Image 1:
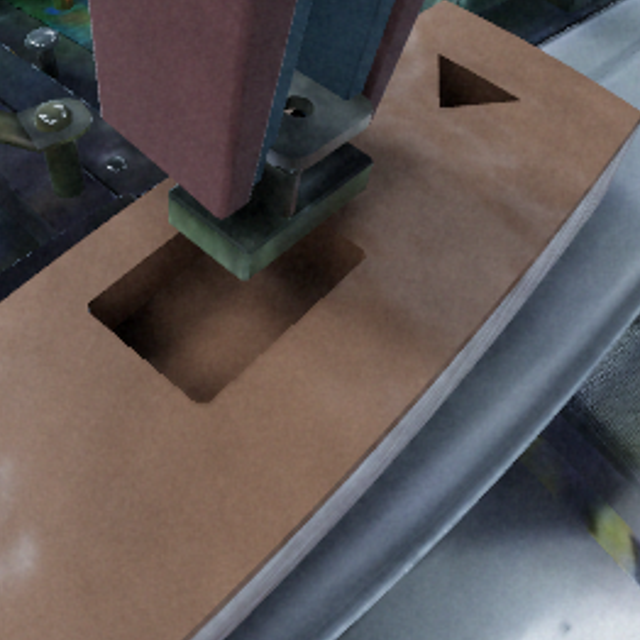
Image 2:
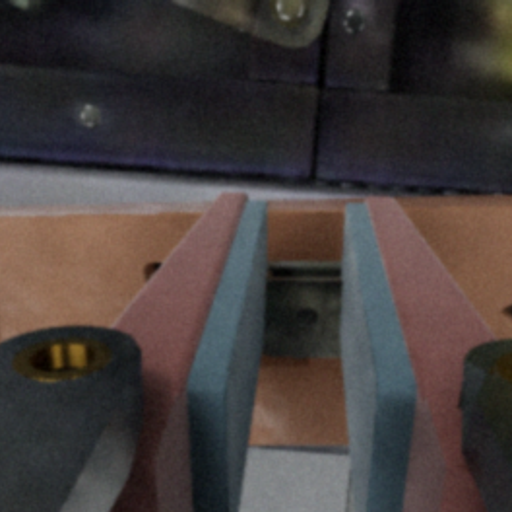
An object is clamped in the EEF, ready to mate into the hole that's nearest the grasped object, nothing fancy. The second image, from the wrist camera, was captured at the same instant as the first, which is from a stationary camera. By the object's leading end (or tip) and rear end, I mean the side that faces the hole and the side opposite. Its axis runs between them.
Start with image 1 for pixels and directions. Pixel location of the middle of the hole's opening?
(230, 278)
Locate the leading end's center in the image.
(271, 201)
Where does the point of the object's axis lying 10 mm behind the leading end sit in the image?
(279, 140)
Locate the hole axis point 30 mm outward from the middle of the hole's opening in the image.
(234, 60)
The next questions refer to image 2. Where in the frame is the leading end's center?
(290, 298)
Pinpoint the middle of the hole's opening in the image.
(229, 315)
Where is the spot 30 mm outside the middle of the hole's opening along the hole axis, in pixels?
(204, 366)
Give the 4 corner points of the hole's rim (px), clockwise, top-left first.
(143, 263), (311, 260), (312, 365), (152, 367)
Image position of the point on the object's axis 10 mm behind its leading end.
(289, 314)
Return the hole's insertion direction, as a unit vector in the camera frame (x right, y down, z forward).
[0.04, -0.33, 0.94]
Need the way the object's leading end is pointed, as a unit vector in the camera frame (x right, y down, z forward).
[0.02, -0.37, 0.93]
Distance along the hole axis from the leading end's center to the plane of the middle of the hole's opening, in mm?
2.4 mm
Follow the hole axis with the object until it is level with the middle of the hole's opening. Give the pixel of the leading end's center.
(291, 295)
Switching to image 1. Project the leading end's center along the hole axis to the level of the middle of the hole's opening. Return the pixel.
(270, 214)
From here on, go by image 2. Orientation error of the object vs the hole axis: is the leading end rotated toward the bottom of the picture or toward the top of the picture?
Up
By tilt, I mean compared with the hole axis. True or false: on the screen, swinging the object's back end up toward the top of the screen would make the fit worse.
False
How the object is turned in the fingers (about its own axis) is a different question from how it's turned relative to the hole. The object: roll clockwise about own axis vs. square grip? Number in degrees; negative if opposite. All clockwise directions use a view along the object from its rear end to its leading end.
-1
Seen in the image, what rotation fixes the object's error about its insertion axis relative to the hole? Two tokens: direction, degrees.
anticlockwise 2
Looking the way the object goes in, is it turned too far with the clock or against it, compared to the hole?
With it
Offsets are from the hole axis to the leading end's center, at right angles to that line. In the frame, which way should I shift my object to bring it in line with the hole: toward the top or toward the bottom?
bottom
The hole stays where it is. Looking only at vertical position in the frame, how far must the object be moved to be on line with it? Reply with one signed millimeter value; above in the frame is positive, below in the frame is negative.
-3.6 mm
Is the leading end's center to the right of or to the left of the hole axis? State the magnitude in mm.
10.9 mm right
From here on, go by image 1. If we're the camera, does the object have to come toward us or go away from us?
toward us
